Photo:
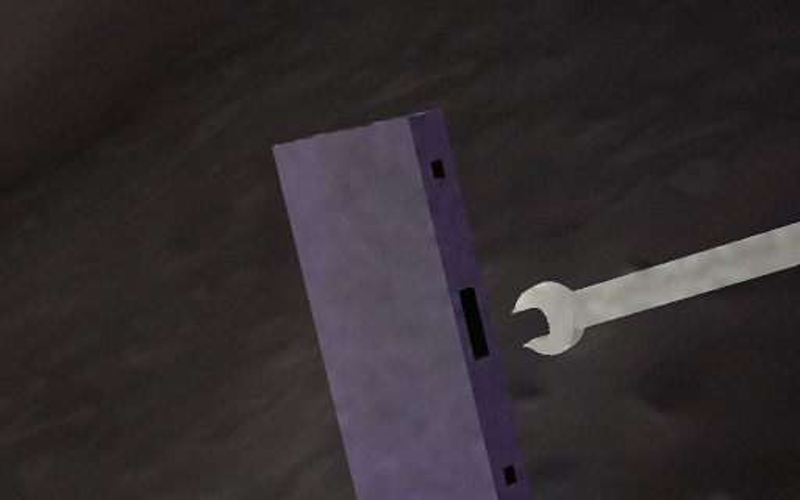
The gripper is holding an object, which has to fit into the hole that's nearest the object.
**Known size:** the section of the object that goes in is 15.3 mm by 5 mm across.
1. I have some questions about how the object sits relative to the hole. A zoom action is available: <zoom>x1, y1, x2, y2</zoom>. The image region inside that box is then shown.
<zoom>380, 140, 740, 500</zoom>
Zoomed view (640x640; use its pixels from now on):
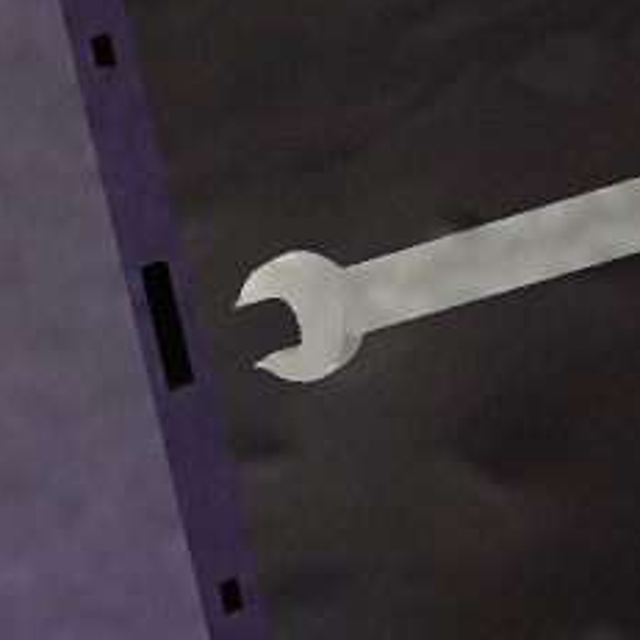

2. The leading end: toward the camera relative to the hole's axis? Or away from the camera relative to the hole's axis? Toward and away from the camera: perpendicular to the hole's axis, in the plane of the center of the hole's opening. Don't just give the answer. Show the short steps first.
Leading end at [252, 331], hole at [167, 325]
Gap along the axis ≈ 10.4 mm
Pushed straight in, it lands at [185, 340]
Its miss has a component of 15.7 px away from the camera
Scale that way ≈ 4.82 px/mm
Offset = 15.7 / 4.82 = 3.3 mm
=> away

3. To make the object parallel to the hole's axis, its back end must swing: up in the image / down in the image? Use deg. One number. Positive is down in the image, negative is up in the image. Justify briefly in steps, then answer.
Leading end at [252, 331]
50 mm back along its center line: [584, 231]
If it were straight, that would be at [602, 282]
The difference has a component of 53.6 px up in the image
At about 8.72 px/mm, that's 53.6 / 8.72 = 6.1 mm
Its back end leans asin(6.1 / 50) = 7° that way, so its leading end points down in the image
=> 7

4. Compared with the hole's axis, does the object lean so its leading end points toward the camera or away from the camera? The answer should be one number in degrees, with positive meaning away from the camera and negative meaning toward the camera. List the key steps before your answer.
If it were straight, the object would be seen about 54° from end-on
It's seen about 53° from end-on
Its back end leans 54 - 53 = 1° toward the camera, so its leading end points away from the camera
=> 1

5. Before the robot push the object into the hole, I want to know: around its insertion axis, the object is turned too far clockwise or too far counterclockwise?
Too far counterclockwise

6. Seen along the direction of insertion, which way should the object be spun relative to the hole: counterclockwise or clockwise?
It should be spun clockwise.

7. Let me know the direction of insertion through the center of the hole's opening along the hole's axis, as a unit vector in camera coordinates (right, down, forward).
[-0.77, 0.13, 0.62]

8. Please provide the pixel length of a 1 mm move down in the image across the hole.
8.1
